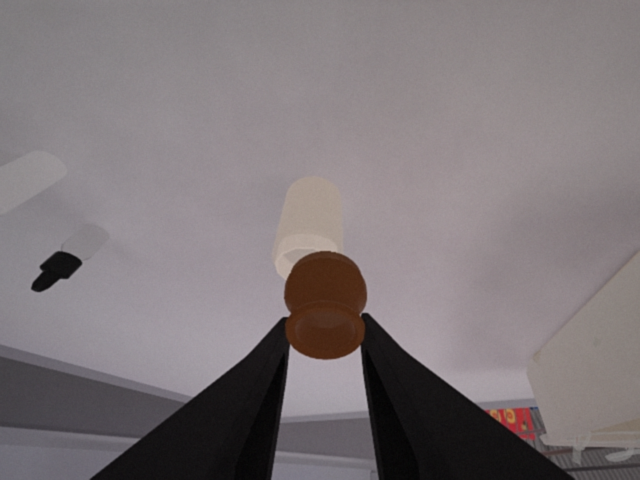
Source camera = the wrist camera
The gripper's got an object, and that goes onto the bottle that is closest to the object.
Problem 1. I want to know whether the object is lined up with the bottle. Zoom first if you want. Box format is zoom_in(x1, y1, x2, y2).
zoom_in(250, 230, 420, 400)
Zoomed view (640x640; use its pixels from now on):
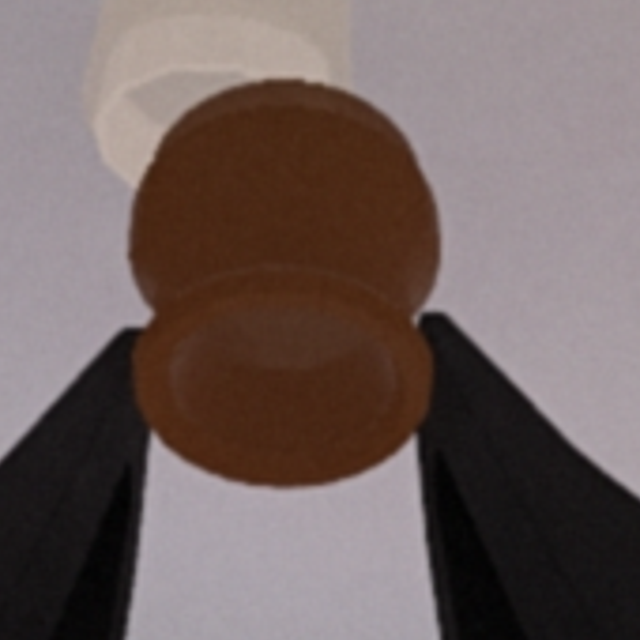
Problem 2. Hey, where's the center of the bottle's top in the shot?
(213, 144)
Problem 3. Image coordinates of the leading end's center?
(284, 195)
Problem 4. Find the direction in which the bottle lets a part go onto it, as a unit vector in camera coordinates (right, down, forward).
[0.04, -0.70, 0.71]
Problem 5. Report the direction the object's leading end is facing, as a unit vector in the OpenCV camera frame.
[0.03, -0.49, 0.87]
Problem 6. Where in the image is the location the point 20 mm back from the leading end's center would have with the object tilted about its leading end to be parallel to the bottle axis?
(280, 328)
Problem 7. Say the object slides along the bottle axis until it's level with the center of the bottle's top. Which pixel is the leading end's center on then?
(285, 153)
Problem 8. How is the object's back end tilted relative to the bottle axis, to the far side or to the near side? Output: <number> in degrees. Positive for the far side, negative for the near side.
-15.4
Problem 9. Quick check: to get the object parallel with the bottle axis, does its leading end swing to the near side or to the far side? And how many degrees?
15.4° to the near side
